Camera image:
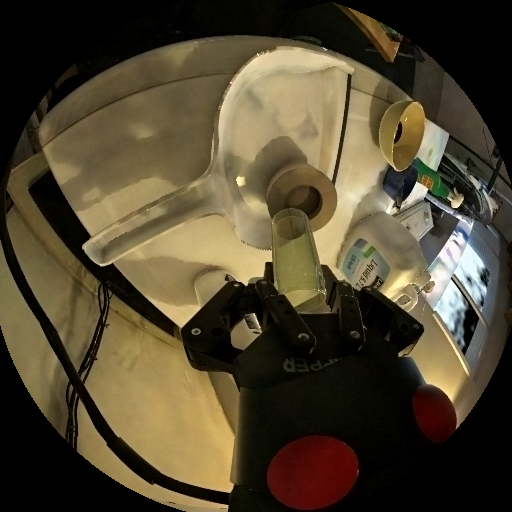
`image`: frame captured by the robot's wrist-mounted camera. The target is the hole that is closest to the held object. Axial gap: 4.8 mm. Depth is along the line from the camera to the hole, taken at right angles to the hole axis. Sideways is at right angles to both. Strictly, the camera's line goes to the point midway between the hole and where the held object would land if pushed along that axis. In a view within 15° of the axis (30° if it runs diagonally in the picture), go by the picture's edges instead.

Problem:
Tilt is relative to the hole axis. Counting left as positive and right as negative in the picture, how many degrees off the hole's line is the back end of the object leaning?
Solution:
5°

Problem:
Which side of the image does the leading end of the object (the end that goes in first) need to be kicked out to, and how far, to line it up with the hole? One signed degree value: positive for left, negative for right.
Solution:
5°

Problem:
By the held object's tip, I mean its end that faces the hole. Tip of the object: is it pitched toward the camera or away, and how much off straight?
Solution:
Toward, 9°

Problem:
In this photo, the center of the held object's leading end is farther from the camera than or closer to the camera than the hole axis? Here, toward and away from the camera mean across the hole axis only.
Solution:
Farther

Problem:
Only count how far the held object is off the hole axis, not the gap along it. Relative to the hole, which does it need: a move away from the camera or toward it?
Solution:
toward

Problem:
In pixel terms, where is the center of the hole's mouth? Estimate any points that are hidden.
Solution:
(303, 203)

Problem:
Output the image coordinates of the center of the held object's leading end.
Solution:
(290, 223)

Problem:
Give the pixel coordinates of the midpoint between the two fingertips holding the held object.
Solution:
(295, 271)

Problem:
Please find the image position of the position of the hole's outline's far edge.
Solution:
(309, 220)

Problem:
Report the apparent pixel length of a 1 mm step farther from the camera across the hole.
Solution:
0.8

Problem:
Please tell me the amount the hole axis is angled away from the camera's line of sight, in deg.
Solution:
24°

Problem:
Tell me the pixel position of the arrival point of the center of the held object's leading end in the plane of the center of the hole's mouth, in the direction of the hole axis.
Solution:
(289, 221)
